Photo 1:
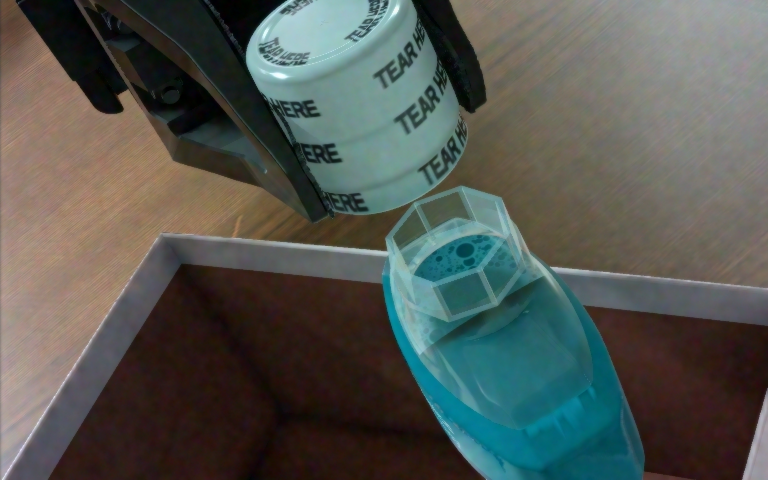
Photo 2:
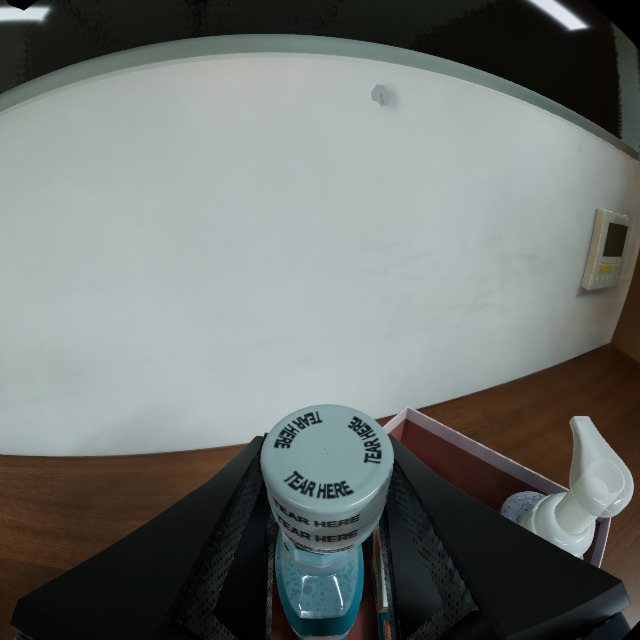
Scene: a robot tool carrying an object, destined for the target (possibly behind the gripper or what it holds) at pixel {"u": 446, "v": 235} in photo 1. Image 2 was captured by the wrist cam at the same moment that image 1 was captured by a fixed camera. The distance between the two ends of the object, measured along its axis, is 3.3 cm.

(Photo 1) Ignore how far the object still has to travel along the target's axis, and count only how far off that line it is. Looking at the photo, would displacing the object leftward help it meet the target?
No
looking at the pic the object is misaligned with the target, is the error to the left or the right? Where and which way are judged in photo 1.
to the left
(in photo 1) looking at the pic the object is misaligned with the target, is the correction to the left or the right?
to the right
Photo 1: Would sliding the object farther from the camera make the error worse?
Yes
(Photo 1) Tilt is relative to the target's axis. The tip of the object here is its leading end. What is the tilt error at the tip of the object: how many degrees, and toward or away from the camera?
5.8° toward the camera
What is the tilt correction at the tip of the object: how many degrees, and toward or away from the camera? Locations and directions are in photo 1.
5.8° away from the camera
